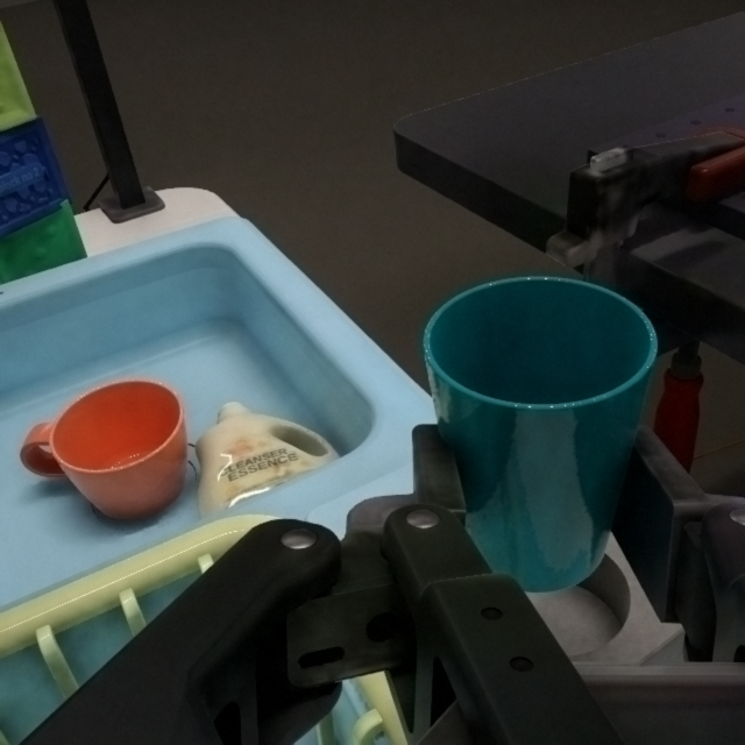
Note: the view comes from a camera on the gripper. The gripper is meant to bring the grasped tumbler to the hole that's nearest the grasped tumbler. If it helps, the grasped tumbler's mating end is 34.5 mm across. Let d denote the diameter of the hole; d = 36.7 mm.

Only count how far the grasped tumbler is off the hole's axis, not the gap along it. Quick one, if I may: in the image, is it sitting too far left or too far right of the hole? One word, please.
left
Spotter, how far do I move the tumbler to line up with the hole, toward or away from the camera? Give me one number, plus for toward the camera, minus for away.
-8.8 mm
